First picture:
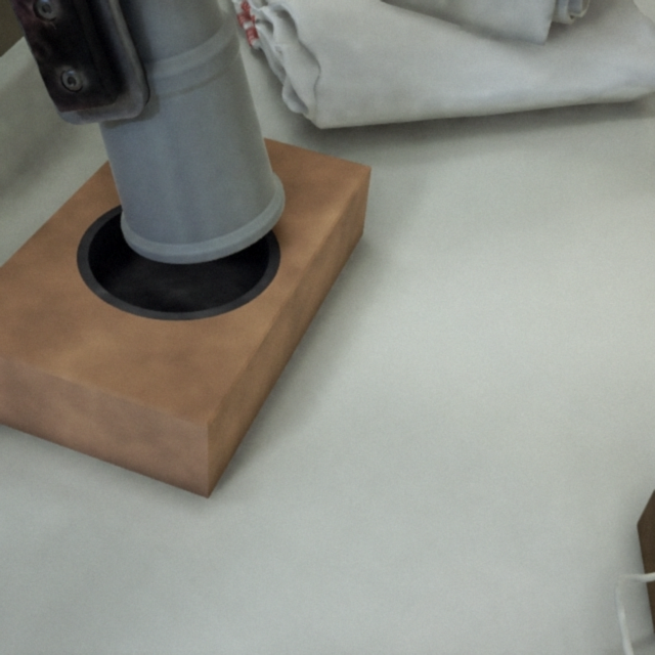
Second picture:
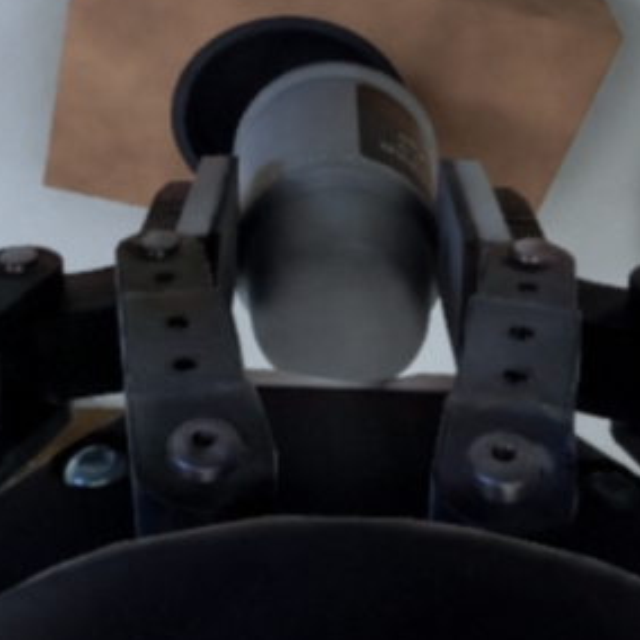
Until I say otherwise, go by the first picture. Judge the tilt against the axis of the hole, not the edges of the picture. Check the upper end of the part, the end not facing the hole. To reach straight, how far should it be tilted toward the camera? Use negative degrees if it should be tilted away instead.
3°
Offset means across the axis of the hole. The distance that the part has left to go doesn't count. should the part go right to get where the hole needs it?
no
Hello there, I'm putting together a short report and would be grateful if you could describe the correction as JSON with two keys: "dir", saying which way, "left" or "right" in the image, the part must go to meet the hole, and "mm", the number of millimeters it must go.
{"dir": "left", "mm": 6.8}
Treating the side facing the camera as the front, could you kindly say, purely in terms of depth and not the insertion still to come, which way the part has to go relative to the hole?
Toward the front
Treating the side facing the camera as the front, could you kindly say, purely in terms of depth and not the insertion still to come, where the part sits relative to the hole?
Behind it
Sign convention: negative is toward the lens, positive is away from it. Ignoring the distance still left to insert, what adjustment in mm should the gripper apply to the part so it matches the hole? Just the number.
-8.8
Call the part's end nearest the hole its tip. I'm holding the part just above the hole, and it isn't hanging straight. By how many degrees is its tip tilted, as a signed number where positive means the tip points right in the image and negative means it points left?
13°
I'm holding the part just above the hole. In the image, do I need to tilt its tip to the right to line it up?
No
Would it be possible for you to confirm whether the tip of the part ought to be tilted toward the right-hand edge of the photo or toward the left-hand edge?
It ought to be tilted toward the left-hand edge.
